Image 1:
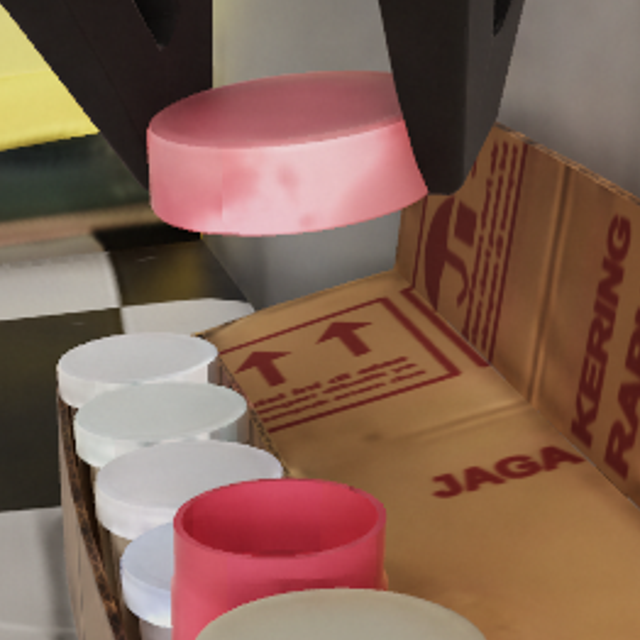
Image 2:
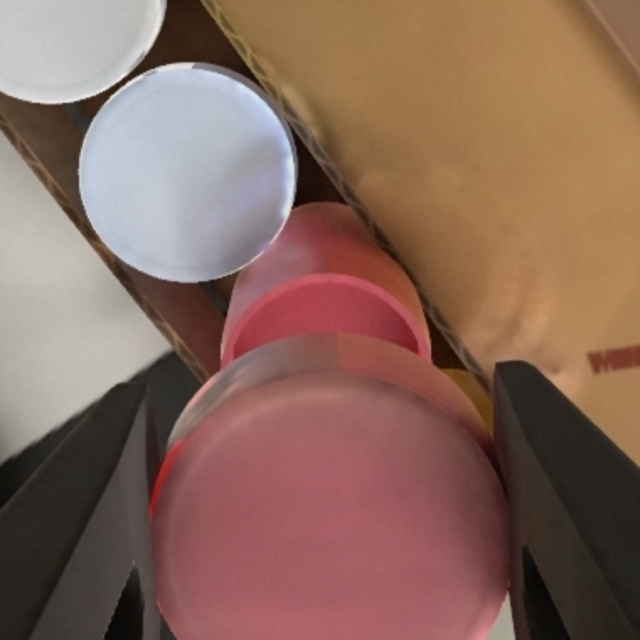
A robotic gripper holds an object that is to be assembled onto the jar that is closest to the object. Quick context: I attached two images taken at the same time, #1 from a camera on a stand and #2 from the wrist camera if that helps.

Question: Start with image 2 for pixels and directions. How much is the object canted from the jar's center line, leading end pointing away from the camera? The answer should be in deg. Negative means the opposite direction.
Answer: -3
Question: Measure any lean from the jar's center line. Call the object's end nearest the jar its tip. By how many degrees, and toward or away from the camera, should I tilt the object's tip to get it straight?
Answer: 3 degrees, away from the camera.
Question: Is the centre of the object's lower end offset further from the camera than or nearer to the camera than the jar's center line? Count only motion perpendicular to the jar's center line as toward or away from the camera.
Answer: nearer
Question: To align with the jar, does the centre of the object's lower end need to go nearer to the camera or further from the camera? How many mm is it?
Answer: 2.3 mm further
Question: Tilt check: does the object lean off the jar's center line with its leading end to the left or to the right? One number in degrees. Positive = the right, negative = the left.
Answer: 0
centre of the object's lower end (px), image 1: [291, 191]
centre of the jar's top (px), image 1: [278, 516]
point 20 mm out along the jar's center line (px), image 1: [280, 352]
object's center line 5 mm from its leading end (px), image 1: [291, 143]
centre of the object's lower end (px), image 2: [330, 496]
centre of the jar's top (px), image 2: [326, 379]
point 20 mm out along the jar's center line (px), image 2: [328, 446]
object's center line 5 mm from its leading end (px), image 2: [330, 525]
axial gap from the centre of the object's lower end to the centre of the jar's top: 37.2 mm
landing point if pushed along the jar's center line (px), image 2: [326, 359]
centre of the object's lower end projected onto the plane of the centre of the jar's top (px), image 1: [286, 509]
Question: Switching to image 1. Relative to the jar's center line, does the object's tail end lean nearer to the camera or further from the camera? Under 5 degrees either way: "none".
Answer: none
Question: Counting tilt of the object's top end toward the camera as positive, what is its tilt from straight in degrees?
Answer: 3°
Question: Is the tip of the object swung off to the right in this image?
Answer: Yes.
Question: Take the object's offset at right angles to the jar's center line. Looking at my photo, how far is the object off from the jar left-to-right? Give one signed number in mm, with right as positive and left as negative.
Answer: +0.9 mm
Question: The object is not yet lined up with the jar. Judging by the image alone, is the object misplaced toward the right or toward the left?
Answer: Toward the right
